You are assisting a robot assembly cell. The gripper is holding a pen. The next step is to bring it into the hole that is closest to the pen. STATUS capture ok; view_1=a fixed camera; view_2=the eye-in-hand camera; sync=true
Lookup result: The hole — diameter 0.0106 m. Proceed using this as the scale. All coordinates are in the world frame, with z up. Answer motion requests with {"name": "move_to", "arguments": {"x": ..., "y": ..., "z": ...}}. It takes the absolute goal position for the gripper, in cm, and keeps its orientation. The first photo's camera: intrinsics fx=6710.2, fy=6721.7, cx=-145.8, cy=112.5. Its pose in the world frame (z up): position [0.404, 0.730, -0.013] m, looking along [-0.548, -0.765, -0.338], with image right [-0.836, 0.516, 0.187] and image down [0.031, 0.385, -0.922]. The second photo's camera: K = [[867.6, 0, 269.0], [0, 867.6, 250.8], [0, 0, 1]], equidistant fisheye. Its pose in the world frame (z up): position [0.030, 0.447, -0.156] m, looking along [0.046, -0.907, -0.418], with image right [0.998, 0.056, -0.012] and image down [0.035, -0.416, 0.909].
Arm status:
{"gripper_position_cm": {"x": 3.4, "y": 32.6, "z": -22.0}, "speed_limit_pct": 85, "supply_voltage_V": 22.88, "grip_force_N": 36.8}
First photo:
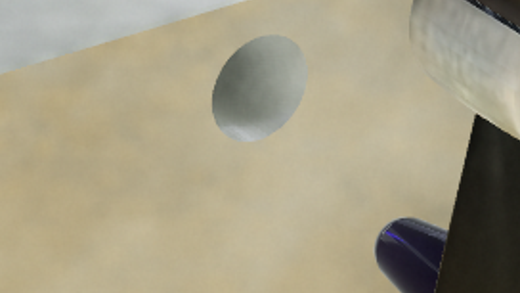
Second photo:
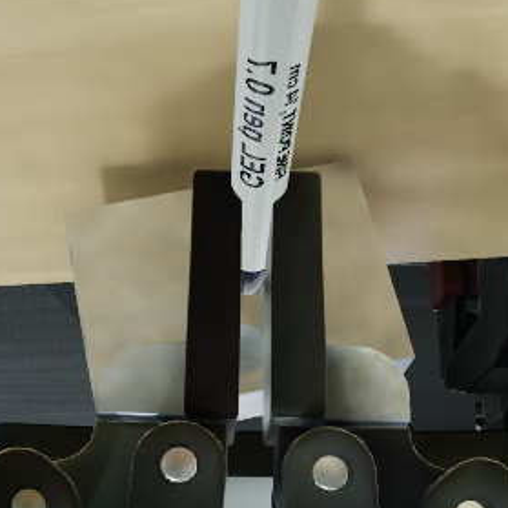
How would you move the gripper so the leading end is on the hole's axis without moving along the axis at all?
{"name": "move_to", "arguments": {"x": 3.4, "y": 32.6, "z": -21.5}}

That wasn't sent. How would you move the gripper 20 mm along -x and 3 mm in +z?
{"name": "move_to", "arguments": {"x": 1.4, "y": 32.6, "z": -21.7}}
